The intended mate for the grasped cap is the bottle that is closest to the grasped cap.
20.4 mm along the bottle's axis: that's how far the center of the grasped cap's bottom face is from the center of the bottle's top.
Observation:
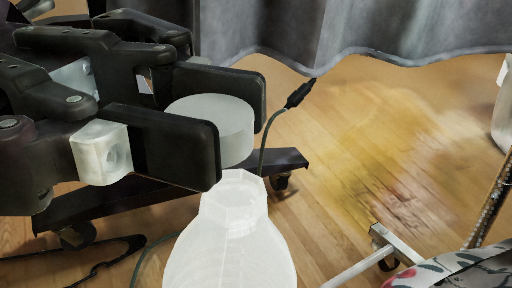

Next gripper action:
Swing the grasped cap's back end 2° right, pivoting on its bottom. Move the grasped cap 9 mm right and 1 mm to the far side. Then guide it straight on.
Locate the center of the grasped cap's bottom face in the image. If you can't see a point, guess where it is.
[210, 144]
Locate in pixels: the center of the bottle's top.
[234, 188]
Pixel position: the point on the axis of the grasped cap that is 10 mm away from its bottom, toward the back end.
[209, 118]
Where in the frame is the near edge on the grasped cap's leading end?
[208, 170]
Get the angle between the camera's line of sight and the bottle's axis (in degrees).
50°
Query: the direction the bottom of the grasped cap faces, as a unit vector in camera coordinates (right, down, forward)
[-0.03, 0.84, 0.55]
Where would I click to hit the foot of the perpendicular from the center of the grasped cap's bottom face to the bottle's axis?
[236, 143]
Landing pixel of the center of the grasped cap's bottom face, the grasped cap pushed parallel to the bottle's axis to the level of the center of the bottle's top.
[210, 189]
